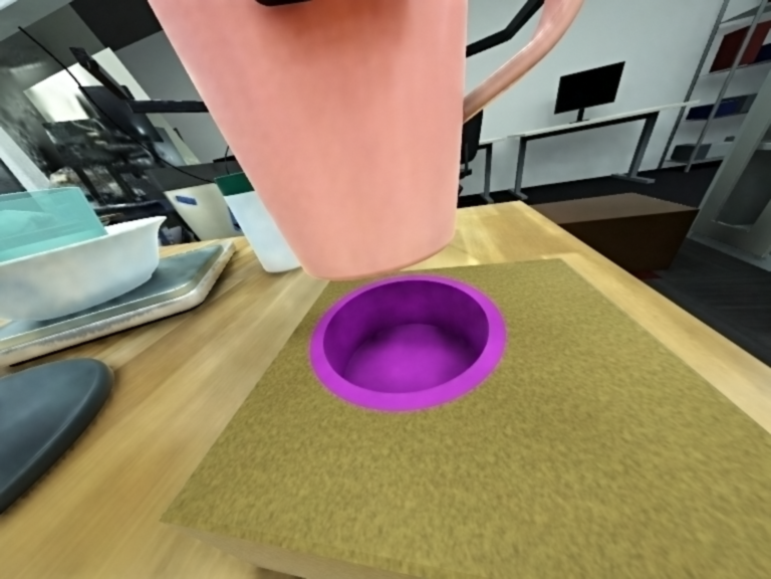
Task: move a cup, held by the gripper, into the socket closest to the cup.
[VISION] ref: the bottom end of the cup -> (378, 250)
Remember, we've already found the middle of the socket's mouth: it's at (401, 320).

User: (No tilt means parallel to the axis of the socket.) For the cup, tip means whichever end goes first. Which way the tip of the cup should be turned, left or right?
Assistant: It should be turned to the left.

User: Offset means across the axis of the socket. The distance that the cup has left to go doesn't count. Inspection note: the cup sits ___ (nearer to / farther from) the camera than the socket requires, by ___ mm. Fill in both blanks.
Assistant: Farther from, 4 mm

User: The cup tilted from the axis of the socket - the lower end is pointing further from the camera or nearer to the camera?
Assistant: nearer
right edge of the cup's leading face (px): (450, 232)
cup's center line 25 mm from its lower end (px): (357, 163)
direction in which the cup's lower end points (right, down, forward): [0.22, 0.88, 0.43]
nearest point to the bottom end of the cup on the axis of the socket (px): (390, 253)
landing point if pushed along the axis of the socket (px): (391, 314)
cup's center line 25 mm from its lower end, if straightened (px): (361, 162)
